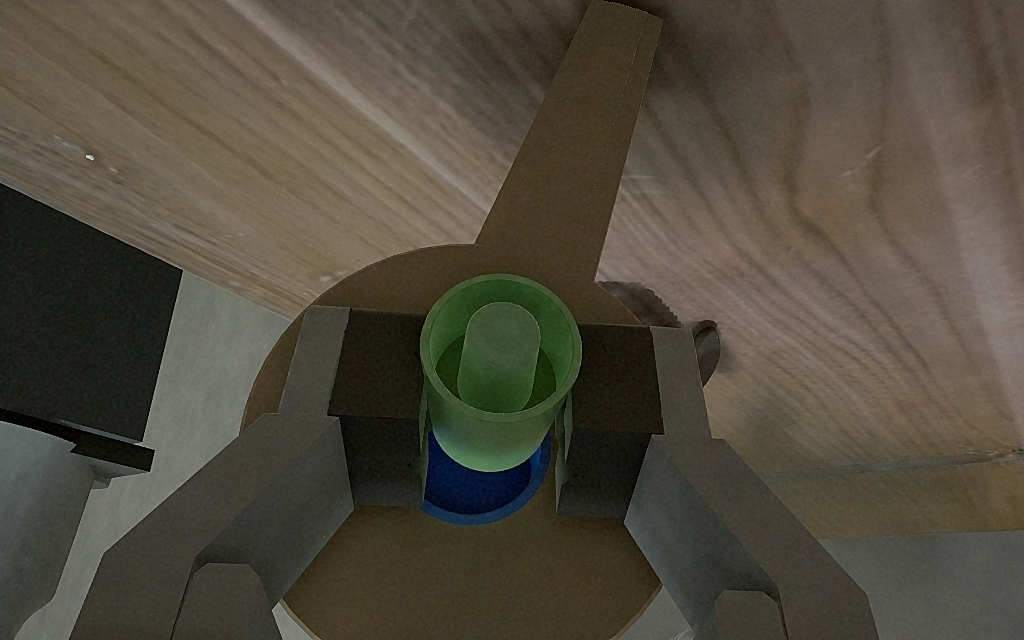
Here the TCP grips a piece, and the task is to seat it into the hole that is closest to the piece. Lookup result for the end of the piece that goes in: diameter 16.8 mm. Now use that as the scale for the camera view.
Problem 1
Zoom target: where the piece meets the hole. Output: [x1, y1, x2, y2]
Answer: [280, 280, 600, 600]
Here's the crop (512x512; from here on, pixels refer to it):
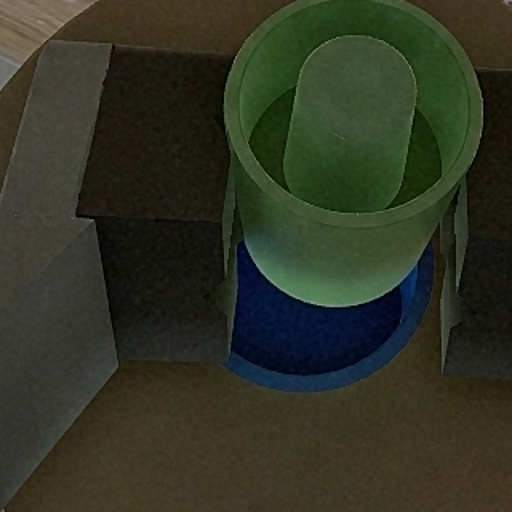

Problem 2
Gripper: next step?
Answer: Move the piece 2.2 mm left and 1.7 mm closer to the camera. Then slide it straight in.
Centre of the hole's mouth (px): [304, 261]
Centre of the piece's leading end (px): [335, 214]
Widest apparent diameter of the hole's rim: 226 px
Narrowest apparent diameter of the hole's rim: 219 px
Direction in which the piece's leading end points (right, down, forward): [-0.08, 0.42, 0.91]
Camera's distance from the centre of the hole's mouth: 11.7 cm
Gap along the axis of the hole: 9.2 mm
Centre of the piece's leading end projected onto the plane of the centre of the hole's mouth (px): [331, 245]
